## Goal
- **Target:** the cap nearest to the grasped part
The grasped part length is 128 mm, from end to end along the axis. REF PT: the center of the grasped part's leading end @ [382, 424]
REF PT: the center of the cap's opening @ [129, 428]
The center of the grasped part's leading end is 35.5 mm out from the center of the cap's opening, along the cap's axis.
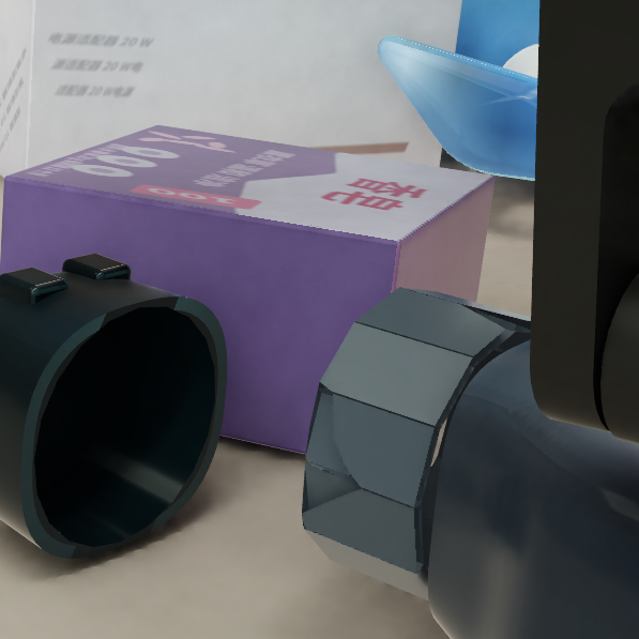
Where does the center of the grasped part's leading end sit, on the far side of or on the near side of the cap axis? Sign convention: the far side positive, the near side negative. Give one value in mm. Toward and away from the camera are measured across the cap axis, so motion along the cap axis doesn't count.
1

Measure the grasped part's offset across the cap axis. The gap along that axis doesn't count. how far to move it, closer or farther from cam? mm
closer, 1 mm

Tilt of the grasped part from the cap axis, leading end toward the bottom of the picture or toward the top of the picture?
down

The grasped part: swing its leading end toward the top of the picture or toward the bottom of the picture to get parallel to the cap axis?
up

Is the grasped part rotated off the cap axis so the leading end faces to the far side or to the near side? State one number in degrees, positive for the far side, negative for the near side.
-1.5

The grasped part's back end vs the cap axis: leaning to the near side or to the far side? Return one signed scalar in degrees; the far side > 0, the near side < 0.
1.5
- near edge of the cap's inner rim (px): [49, 397]
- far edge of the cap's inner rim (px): [200, 455]
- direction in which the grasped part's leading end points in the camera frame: [-0.73, -0.26, 0.63]
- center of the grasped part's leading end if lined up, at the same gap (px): [334, 521]
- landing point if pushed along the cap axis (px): [173, 341]
